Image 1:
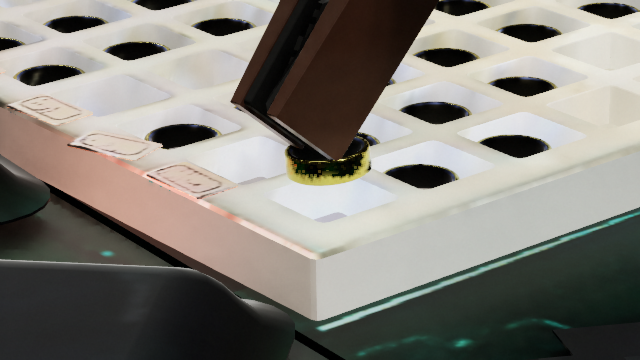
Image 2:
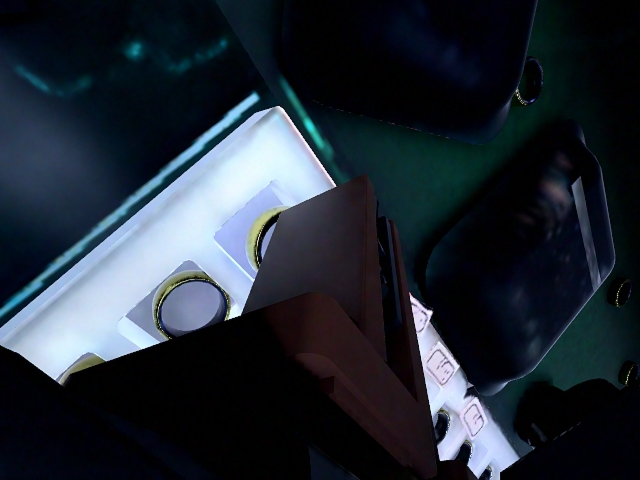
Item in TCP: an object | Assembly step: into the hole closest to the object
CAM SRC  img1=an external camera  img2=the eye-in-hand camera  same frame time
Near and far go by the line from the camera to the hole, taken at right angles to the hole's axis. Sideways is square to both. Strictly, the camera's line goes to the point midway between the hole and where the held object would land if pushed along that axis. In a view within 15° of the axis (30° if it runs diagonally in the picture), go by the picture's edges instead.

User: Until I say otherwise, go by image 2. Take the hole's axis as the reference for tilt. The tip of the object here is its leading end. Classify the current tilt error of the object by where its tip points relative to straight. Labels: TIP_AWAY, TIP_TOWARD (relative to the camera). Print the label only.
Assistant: TIP_TOWARD
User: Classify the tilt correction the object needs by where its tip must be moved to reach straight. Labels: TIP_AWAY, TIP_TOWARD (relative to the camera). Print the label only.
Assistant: TIP_AWAY
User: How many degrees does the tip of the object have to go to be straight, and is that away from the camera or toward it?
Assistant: 5°, away from the camera
